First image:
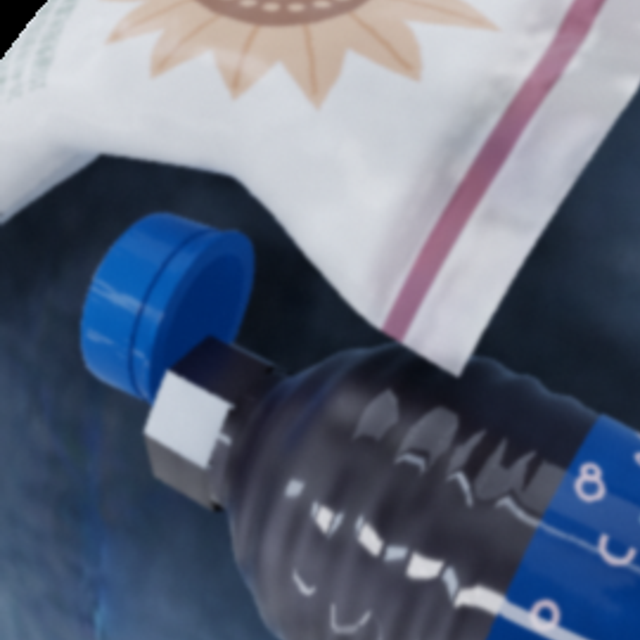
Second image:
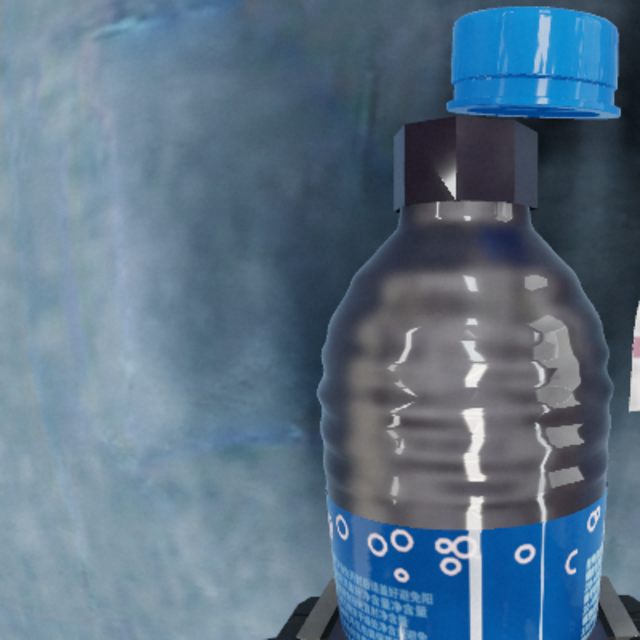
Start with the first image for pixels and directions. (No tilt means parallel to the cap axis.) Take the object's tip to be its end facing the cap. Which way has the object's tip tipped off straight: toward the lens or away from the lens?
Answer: Away from the lens, by 10°.
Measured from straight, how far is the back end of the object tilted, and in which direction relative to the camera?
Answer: 10°, toward the camera
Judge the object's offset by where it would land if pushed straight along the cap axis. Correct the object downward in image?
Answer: No
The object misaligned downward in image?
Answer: Yes
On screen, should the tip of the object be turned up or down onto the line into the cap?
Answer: down
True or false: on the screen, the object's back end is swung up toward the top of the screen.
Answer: False
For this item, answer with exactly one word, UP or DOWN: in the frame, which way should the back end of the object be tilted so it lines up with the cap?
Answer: UP
